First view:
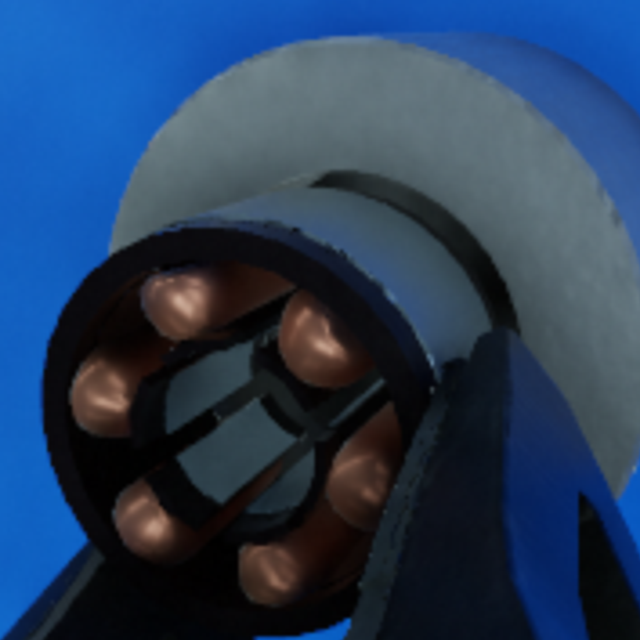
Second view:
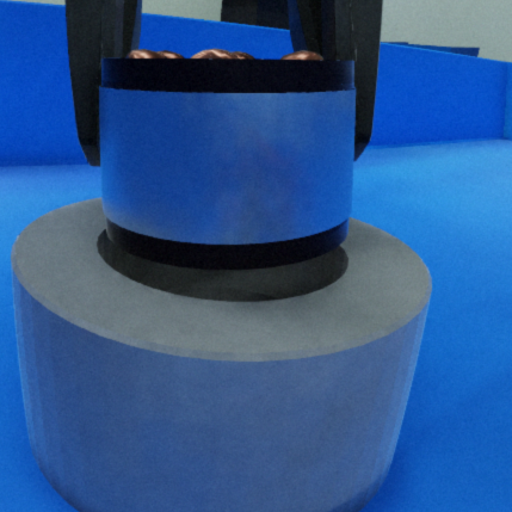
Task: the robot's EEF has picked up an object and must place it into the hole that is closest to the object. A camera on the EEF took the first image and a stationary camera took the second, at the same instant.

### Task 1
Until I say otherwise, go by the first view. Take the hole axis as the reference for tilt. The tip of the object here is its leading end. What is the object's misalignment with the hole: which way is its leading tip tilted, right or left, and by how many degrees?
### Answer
Left, 4.2 degrees
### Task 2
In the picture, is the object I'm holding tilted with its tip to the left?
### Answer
Yes
